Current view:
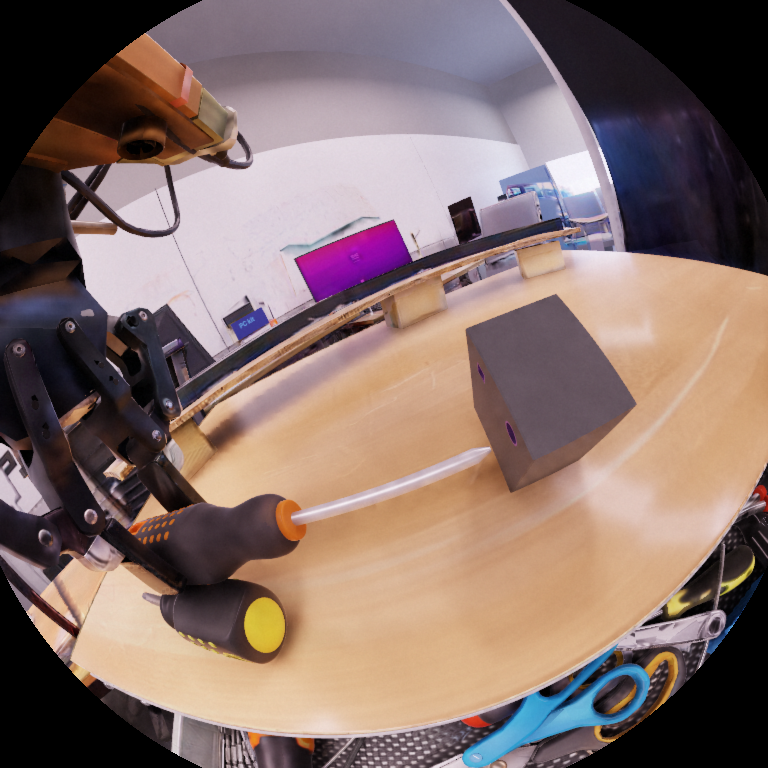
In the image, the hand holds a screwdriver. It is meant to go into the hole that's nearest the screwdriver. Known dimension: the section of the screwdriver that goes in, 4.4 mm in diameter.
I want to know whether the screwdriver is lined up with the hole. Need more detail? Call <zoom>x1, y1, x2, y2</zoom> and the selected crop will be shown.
<zoom>390, 390, 570, 570</zoom>
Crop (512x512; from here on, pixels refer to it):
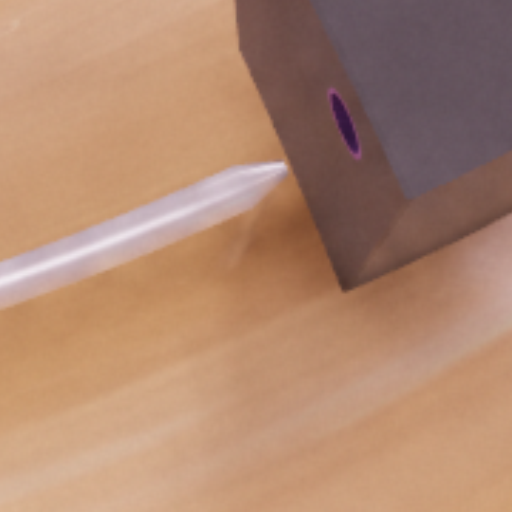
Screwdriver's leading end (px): [285, 167]
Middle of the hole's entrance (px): [344, 123]
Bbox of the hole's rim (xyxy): [330, 92, 358, 153]
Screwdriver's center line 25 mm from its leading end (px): [42, 269]
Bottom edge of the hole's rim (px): [356, 153]
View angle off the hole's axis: 78°
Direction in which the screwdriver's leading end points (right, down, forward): [0.91, -0.41, -0.13]
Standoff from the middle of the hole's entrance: 7 mm
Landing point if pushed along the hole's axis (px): [349, 139]
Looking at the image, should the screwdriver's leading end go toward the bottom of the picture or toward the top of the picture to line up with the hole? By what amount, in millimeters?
Up, 2 mm
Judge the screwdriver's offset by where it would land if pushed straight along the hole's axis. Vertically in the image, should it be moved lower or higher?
Higher
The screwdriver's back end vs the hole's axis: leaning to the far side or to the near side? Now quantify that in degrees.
Far side, 1°
